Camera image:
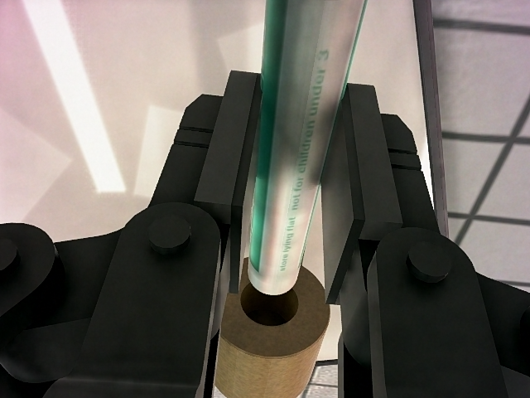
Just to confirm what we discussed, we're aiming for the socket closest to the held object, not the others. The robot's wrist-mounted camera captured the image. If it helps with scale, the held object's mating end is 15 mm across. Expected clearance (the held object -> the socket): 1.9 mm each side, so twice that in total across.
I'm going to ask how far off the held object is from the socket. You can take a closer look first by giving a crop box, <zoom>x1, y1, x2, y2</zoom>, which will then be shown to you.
<zoom>130, 100, 420, 390</zoom>
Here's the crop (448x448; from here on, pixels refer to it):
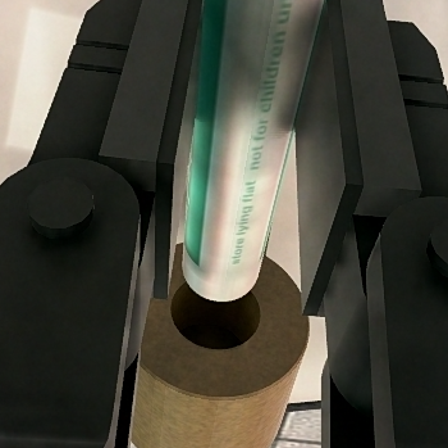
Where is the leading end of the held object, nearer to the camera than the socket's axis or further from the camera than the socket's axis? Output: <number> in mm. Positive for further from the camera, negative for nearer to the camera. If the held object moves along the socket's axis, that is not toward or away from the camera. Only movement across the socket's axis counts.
-0.3
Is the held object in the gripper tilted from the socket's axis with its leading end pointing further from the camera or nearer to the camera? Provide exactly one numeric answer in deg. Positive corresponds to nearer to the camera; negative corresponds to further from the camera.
-10
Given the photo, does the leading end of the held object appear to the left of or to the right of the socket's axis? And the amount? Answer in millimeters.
left, 0.5 mm
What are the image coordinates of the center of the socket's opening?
(215, 310)
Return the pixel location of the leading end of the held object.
(220, 269)
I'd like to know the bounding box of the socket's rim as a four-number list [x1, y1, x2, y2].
[170, 274, 260, 349]
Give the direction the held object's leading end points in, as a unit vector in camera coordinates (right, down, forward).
[-0.07, 0.63, 0.77]
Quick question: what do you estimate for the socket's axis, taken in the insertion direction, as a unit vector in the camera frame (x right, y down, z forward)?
[-0.10, 0.75, 0.65]
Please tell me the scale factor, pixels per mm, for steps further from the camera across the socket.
3.9
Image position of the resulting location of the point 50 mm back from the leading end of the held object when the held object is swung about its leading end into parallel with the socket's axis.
(256, 52)
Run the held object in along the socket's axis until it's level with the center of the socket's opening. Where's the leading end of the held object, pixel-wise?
(213, 310)
